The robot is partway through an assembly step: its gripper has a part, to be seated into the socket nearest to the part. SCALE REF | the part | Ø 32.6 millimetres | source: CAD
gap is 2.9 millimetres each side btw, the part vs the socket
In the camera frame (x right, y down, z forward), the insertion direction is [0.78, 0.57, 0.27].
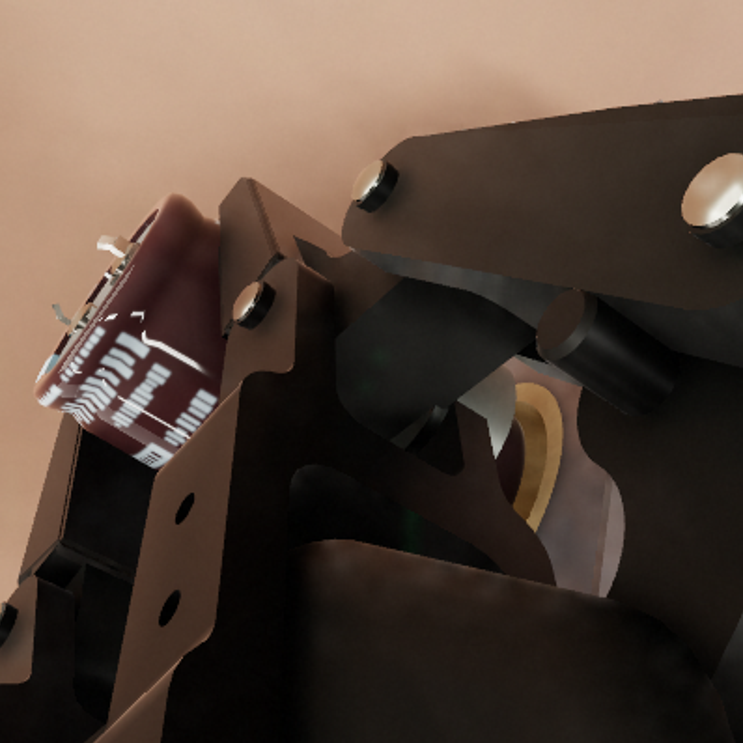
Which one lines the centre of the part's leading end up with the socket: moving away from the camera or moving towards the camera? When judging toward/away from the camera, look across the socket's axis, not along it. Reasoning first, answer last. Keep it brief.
Leading end at (458, 509), socket at (461, 511)
Gap along the axis ≈ 2.3 mm
Pushed straight in, it lands at (469, 516)
Its miss has a component of 9.9 px towards the camera
Scale that way ≈ 2.97 px/mm
Offset = 9.9 / 2.97 = 3.3 mm
Final answer: away
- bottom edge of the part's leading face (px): (400, 608)
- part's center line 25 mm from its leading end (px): (320, 424)
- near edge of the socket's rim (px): (514, 545)
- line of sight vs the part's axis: 64°
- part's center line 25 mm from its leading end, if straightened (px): (322, 421)
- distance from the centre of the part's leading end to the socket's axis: 3.3 mm
